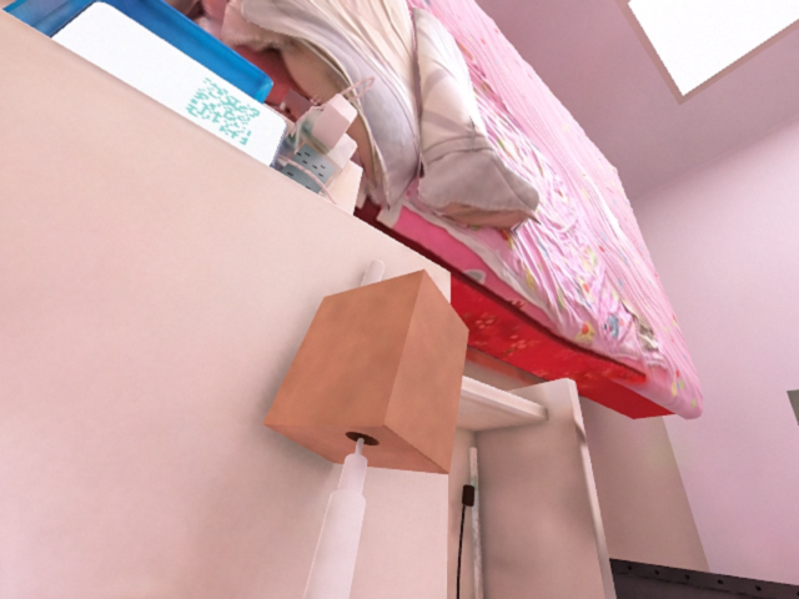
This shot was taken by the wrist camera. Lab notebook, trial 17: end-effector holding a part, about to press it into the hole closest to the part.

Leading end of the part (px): [361, 438]
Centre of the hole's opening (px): [362, 438]
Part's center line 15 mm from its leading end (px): [348, 495]
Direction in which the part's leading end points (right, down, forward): [0.10, -0.53, 0.84]
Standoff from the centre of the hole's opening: 1 mm
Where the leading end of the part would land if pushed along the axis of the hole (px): [362, 433]
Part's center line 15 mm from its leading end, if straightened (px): [342, 502]
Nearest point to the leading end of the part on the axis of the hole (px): [361, 443]

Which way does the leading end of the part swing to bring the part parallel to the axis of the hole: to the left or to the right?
Right

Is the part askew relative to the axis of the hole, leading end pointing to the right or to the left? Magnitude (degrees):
Left, 4 degrees

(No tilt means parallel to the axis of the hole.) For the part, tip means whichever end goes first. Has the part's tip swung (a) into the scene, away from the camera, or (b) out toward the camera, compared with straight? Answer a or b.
a

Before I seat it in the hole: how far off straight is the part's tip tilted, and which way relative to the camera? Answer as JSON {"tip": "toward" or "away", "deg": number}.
{"tip": "away", "deg": 20}

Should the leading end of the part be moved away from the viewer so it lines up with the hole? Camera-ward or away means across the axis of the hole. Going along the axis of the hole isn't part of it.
Yes
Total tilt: 21 degrees
